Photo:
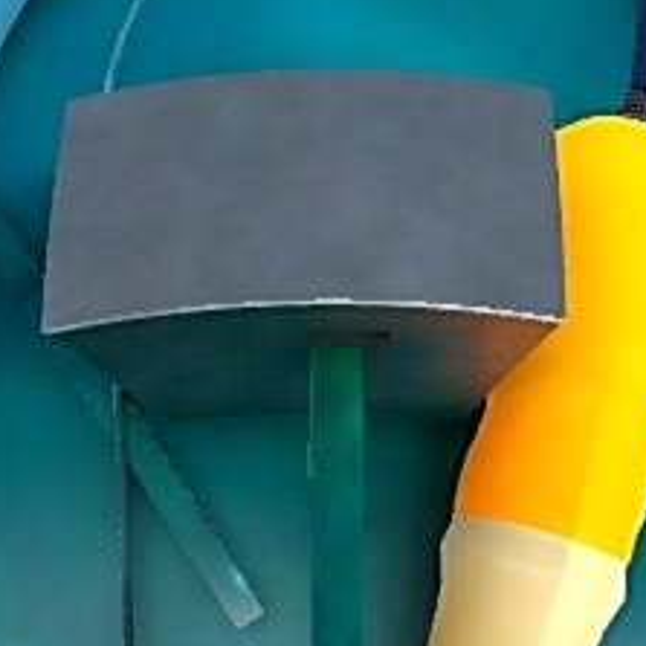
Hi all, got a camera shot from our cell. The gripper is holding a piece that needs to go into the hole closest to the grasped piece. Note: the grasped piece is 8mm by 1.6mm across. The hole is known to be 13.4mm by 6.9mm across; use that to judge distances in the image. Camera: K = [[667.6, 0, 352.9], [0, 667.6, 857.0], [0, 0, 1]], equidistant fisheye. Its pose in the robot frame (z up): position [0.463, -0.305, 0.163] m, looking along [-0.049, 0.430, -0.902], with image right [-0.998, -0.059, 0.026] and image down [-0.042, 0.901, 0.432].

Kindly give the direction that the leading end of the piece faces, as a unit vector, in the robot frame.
[0.06, -0.99, -0.08]

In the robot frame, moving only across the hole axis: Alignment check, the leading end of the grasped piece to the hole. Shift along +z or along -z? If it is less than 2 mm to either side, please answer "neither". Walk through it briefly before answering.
Move right ≈ 1.8 mm, along [-1.00, -0.05, 0.01]
Move to the far side ≈ -3.6 mm, along [-0.01, 0.00, -1.00]
z: 1.8 × 0.01 + -3.6 × -1.0 = 3.6 mm
=> +z

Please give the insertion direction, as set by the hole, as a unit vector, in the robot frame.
[0.05, -1.00, 0.00]

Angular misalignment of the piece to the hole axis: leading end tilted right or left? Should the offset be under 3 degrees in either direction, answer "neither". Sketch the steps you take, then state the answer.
Leading end at (336, 347)
30 mm back along its center line: (336, 523)
If it were straight, that would be at (335, 525)
The difference has a component of 1.2 px right
At about 6.5 px/mm, that's 1.2 / 6.5 = 0.2 mm
Its rear end leans asin(0.2 / 30) = 0° that way
=> neither

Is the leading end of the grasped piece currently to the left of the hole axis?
yes

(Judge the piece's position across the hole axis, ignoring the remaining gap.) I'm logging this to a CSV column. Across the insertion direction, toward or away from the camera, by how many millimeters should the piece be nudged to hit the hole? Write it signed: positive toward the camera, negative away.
3.6

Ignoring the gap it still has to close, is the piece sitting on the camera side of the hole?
No
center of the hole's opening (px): (348, 337)
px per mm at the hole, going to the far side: 2.0
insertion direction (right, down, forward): [0.01, -0.90, -0.43]
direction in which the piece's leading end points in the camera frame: [0.00, -0.93, -0.36]

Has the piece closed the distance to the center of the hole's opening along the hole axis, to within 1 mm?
yes
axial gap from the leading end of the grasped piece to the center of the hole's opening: 0.6 mm
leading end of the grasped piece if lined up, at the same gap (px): (348, 340)
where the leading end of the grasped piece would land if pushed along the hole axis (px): (336, 344)
